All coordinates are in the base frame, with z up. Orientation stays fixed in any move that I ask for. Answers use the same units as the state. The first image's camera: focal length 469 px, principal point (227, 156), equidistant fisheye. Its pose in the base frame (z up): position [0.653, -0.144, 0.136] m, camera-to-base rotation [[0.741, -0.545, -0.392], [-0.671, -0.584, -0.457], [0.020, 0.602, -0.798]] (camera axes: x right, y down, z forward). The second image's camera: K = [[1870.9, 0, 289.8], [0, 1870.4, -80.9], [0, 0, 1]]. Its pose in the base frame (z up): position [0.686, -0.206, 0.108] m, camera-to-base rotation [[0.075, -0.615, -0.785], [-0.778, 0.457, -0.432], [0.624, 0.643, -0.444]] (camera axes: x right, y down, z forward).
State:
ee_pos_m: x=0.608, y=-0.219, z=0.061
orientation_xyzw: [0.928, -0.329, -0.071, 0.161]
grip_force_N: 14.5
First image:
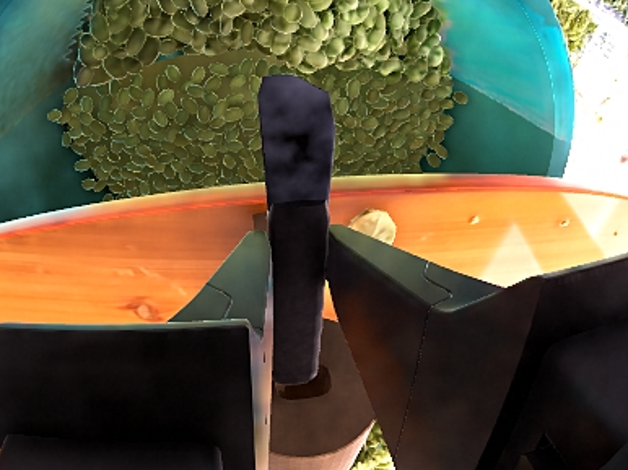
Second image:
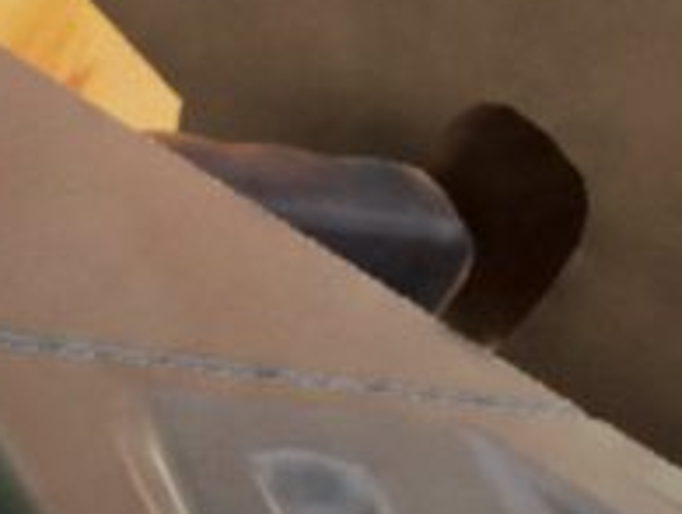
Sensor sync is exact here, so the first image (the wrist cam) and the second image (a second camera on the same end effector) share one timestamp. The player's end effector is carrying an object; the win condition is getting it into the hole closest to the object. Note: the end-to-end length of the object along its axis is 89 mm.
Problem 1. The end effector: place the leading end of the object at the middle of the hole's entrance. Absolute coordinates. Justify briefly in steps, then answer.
Now at x=0.608, y=-0.219, z=0.061
Move by x=0.001, y=-0.004, z=0.000
x: 0.608 + 0.001 = 0.609
y: -0.219 - 0.004 = -0.223
z: 0.061 + 0.000 = 0.061
=> x=0.609, y=-0.223, z=0.061

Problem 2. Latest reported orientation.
[0.928, -0.329, -0.071, 0.161]

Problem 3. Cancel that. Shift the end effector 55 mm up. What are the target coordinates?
x=0.608, y=-0.219, z=0.116
